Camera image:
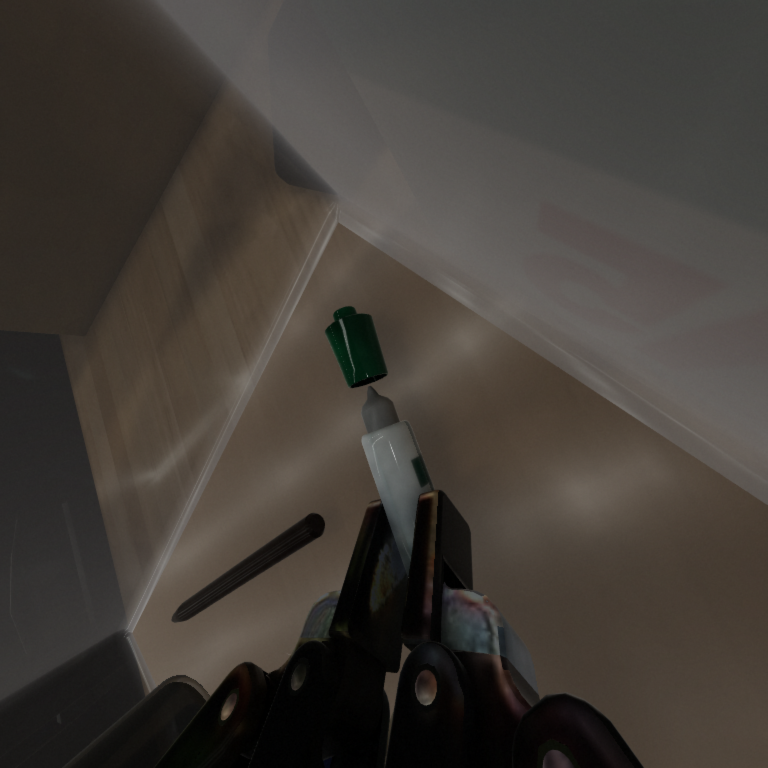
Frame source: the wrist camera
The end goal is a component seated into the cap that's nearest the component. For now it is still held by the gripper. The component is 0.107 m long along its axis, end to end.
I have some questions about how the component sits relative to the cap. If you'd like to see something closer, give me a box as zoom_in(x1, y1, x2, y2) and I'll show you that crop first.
zoom_in(240, 330, 440, 530)
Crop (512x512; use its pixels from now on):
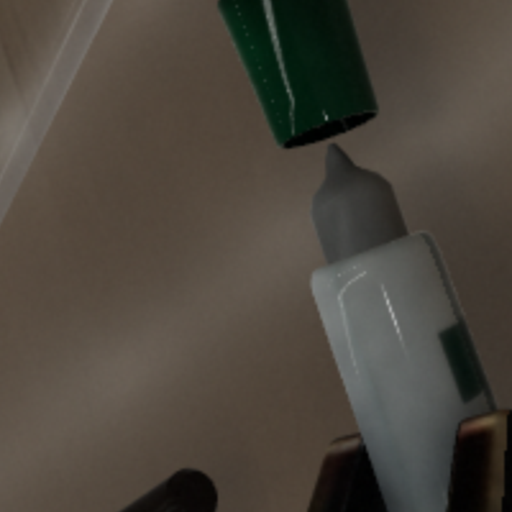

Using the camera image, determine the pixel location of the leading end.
[331, 143]

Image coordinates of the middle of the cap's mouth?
[329, 130]

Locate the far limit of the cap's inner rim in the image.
[331, 137]

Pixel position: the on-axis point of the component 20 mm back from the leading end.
[381, 285]

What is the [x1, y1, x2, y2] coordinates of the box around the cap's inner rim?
[282, 112, 375, 148]

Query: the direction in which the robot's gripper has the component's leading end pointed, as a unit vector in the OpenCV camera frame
[-0.34, -0.93, 0.14]

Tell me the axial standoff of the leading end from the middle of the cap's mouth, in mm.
2.1

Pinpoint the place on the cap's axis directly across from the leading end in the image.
[334, 144]

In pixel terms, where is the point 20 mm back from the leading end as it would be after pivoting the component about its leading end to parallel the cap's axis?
[381, 285]

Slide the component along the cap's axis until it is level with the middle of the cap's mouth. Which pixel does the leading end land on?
[325, 129]

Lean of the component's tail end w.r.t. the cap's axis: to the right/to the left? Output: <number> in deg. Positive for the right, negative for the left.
0.0

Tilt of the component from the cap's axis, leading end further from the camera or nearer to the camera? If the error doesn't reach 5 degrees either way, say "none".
none

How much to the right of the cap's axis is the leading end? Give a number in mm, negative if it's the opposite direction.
-0.4

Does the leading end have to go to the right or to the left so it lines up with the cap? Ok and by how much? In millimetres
0.4 mm right

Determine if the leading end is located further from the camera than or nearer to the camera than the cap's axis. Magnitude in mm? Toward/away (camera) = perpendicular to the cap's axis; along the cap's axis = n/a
Unclear from this view: somewhere between 10.0 mm nearer and 1.0 mm further. I'd look again from closer, or from another side.
